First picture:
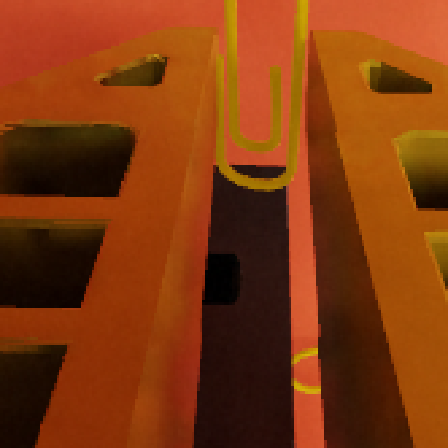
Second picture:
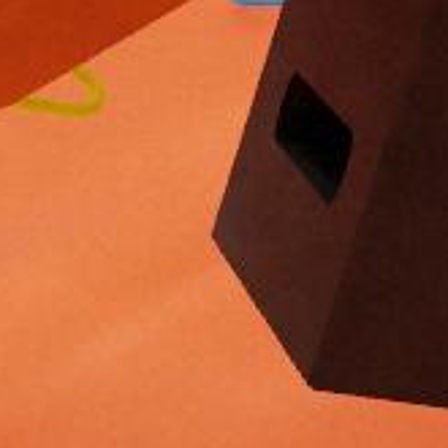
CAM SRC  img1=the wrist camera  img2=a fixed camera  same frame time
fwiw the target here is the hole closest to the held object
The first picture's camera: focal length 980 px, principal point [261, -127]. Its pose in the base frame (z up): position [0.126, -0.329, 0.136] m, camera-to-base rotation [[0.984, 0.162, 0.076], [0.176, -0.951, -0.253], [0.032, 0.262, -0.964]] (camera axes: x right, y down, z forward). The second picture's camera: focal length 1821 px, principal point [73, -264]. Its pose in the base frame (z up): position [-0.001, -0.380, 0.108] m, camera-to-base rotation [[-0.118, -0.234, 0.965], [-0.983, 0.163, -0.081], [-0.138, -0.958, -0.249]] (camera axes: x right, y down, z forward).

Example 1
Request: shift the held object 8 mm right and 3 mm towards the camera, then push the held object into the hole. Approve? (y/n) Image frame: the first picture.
No. That move goes the wrong way. Swing the held object's back end 3 deg right, pivoting on its leading end. Roll it 10 deg counterclockwise, as seen from its back end. Shift the held object 8 mm left and 3 mm towards the camera. Then slide it straight in.
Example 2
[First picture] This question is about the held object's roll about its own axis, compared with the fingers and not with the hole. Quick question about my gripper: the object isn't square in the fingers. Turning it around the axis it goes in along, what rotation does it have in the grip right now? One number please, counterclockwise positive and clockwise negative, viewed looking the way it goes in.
-10°
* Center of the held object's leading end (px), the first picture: [255, 187]
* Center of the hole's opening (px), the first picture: [181, 277]
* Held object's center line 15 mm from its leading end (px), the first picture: [255, 104]
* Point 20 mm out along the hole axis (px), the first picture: [183, 181]
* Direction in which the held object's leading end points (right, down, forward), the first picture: [-0.01, 0.76, 0.65]
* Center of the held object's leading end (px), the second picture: [103, 91]
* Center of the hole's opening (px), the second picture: [311, 136]
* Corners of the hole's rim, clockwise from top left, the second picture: [292, 66], [356, 137], [332, 211], [271, 135]
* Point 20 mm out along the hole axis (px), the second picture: [85, 94]
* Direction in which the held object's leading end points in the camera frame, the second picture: [0.91, 0.22, 0.34]
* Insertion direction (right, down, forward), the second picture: [0.93, 0.23, 0.28]
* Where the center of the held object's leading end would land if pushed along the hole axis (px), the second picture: [271, 122]
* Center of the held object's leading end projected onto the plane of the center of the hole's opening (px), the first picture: [247, 260]
